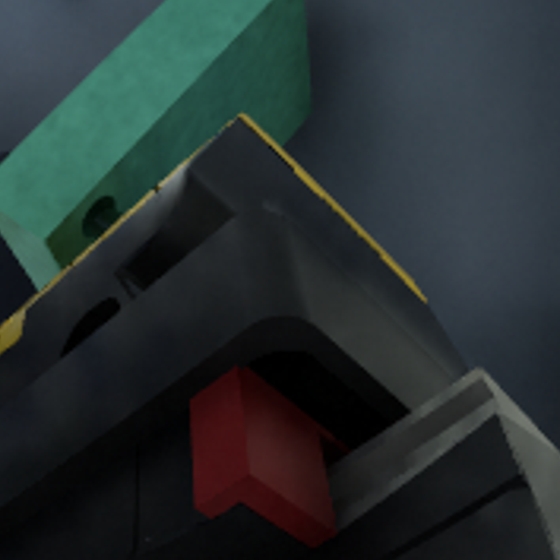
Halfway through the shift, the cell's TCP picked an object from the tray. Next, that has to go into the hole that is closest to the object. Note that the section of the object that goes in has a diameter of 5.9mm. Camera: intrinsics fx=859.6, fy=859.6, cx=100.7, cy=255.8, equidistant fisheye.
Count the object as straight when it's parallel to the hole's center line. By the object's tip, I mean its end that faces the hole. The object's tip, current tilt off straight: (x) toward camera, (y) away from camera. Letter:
y
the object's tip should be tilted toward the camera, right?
yes
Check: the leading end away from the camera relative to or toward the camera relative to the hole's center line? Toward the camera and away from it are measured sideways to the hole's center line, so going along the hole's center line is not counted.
Away
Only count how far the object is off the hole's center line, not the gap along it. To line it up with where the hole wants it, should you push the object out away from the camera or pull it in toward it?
Pull in
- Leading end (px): (105,224)
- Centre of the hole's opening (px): (99,217)
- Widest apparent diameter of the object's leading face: 36 px
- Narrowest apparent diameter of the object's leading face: 23 px
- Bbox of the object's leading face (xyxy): [91, 207, 119, 240]
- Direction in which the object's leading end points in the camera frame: [-0.63, -0.46, 0.63]
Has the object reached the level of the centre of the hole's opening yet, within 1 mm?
Yes
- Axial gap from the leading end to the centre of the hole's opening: 0.7 mm
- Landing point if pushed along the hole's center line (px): (102,221)
